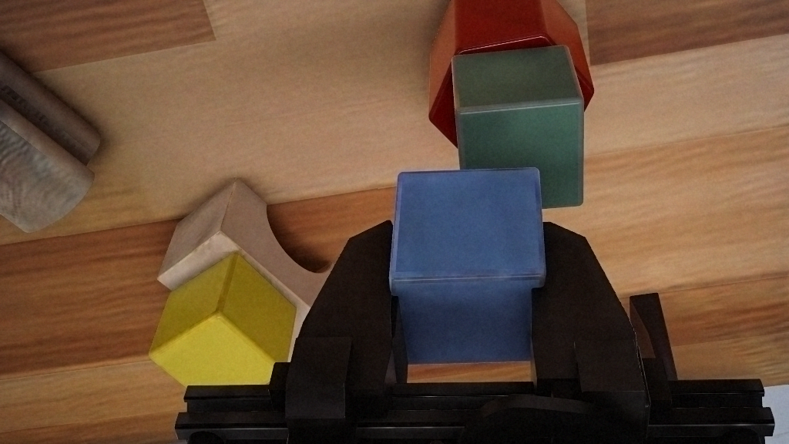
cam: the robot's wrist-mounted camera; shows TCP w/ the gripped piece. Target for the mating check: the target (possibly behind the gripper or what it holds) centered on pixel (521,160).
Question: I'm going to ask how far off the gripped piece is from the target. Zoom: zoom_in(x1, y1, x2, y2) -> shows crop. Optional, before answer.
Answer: zoom_in(230, 0, 660, 430)
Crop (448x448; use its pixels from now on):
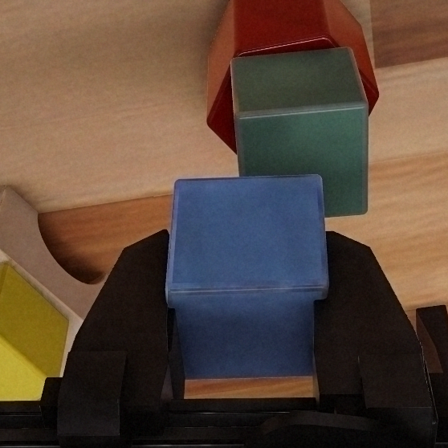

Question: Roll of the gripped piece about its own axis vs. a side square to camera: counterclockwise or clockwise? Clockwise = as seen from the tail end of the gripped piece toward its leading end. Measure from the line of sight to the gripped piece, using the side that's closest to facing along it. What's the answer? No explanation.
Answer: Clockwise

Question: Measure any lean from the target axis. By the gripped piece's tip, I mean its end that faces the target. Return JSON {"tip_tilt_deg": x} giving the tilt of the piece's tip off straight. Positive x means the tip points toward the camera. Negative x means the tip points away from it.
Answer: {"tip_tilt_deg": 12}

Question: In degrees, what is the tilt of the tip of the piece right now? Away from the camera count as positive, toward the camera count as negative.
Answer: -12°

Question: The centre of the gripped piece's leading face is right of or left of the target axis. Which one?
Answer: Left

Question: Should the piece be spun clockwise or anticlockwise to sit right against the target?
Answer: anticlockwise

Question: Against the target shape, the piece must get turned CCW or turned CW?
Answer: CCW

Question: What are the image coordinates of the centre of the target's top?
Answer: (302, 167)

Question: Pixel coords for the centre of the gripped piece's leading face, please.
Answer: (246, 224)

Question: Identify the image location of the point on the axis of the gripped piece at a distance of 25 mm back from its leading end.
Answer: (253, 320)

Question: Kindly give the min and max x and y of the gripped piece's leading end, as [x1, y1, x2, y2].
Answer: [173, 171, 321, 271]

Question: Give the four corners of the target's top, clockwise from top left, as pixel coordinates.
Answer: (233, 113), (370, 103), (367, 217), (241, 225)

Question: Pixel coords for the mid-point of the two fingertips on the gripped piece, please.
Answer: (246, 274)

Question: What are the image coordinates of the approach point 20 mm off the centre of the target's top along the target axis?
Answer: (311, 218)

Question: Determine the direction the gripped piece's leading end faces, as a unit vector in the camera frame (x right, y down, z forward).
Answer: [0.00, -0.73, 0.68]

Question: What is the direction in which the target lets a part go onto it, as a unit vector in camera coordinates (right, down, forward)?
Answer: [0.02, -0.58, 0.81]

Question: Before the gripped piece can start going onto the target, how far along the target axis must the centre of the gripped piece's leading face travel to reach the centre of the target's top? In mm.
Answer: 19.7 mm

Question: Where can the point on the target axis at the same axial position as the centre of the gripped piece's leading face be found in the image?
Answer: (311, 217)

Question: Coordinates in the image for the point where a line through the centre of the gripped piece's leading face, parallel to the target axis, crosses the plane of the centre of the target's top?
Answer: (242, 173)

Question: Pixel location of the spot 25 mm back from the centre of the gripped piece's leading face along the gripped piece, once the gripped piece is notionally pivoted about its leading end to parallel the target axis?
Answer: (252, 301)

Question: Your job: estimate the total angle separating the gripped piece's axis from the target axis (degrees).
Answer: 12°

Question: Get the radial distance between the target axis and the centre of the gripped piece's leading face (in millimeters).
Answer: 13.5 mm
